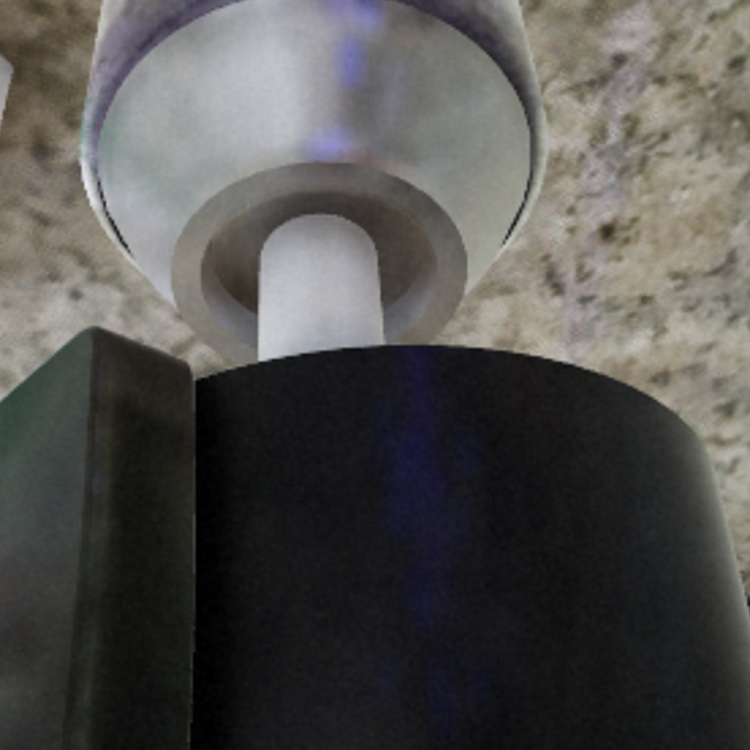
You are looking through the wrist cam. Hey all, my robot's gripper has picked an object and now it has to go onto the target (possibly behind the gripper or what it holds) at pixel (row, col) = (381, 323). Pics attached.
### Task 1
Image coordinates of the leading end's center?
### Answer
(375, 531)
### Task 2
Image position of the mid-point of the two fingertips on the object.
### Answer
(384, 487)
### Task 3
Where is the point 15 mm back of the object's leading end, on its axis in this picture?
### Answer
(389, 726)
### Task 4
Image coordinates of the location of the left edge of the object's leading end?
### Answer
(40, 550)
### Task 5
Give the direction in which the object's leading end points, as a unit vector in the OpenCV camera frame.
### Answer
[-0.05, -0.79, 0.61]
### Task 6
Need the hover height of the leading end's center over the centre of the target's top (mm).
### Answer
23.9 mm
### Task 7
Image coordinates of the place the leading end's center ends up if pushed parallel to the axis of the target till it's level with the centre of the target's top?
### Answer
(361, 312)
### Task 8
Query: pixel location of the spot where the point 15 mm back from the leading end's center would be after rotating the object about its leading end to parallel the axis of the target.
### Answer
(387, 709)
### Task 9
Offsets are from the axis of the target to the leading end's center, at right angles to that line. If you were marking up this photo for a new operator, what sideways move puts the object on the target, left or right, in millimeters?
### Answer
Left, 3.8 mm
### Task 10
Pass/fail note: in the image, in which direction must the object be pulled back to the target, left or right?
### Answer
Left
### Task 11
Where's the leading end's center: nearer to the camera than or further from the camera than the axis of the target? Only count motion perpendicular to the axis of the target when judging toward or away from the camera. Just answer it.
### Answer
Nearer
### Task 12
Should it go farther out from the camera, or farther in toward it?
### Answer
Farther out from the camera, 8.6 mm.
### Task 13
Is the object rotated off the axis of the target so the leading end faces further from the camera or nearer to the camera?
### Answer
Nearer
